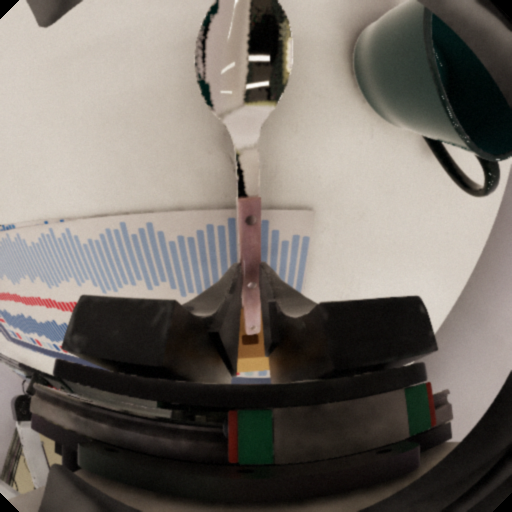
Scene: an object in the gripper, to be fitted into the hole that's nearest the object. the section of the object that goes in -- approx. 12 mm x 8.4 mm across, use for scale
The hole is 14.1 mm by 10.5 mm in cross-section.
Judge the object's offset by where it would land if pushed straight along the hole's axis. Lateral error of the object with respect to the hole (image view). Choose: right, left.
Right

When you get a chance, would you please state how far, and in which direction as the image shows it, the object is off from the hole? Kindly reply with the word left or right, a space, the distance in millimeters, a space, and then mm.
right 2 mm

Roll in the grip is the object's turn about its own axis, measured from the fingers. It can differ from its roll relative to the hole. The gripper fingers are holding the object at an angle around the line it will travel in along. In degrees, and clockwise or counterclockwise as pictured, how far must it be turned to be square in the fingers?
13 degrees, clockwise

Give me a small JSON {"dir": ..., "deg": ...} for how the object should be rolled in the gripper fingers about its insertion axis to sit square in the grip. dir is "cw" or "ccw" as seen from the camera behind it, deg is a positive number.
{"dir": "cw", "deg": 13}

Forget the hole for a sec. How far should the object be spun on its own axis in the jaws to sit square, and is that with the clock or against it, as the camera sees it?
13 degrees with the clock

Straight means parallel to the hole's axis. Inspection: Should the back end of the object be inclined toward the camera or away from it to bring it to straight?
The back end should be inclined 4° away from the camera.

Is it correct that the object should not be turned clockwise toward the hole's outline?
No

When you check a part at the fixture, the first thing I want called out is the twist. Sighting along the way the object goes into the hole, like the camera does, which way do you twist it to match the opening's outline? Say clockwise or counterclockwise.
clockwise

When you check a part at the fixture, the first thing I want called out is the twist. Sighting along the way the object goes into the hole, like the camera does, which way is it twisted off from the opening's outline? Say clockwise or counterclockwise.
counterclockwise
